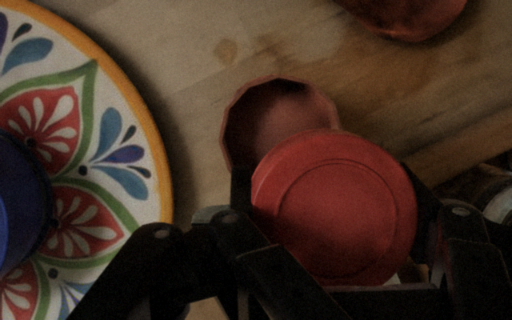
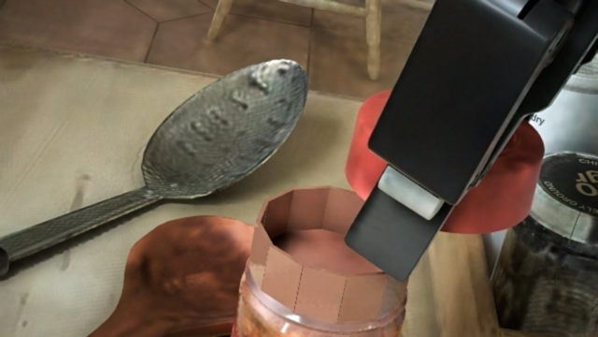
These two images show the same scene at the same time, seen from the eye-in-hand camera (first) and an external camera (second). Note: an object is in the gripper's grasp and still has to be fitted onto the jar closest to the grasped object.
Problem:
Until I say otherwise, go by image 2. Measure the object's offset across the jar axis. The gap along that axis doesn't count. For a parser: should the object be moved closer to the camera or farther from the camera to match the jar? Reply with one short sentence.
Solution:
It should be moved closer to the camera.
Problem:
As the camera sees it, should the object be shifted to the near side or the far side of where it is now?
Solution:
the near side
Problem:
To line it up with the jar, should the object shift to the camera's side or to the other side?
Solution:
the camera's side
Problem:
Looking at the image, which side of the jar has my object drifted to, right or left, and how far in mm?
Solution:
Right, 26.2 mm
